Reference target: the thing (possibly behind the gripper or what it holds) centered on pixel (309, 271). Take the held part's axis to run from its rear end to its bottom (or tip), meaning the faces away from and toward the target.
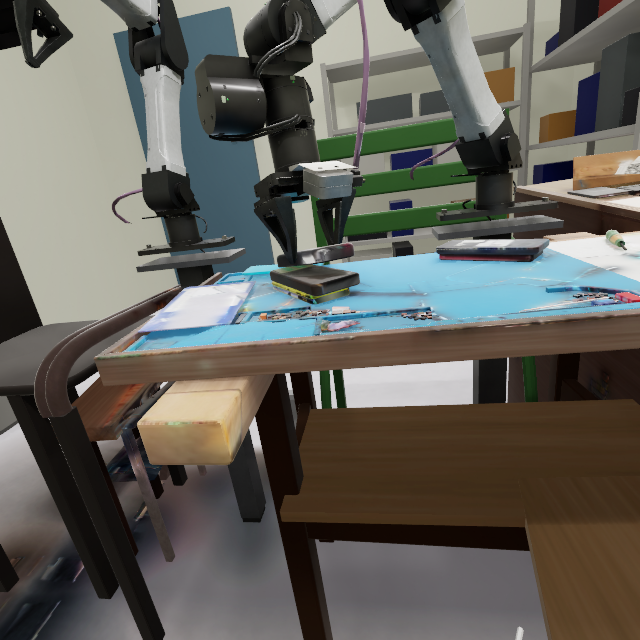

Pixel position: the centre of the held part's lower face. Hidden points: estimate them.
(313, 262)

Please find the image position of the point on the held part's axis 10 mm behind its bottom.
(312, 254)

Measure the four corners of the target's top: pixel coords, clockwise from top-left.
(267, 270), (306, 261), (359, 272), (314, 284)

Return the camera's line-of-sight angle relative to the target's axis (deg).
78°

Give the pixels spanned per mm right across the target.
0.8

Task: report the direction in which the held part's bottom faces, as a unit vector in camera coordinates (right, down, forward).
[0.18, 0.96, 0.19]

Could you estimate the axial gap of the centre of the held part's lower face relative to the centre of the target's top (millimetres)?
10.7 mm

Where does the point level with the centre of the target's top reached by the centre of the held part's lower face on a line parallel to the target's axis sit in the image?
(314, 270)

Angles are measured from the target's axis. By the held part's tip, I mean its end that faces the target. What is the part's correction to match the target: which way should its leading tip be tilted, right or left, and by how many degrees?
Left, 3 degrees

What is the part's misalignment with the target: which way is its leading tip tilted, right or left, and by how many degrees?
Right, 3 degrees

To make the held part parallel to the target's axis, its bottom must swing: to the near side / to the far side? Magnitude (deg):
far side, 8°

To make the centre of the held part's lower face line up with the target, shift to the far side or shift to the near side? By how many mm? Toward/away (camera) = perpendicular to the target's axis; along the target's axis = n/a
Unclear from this view: somewhere between 9.0 mm to the near side and 17.0 mm to the far side. A closer look or another angle would help.
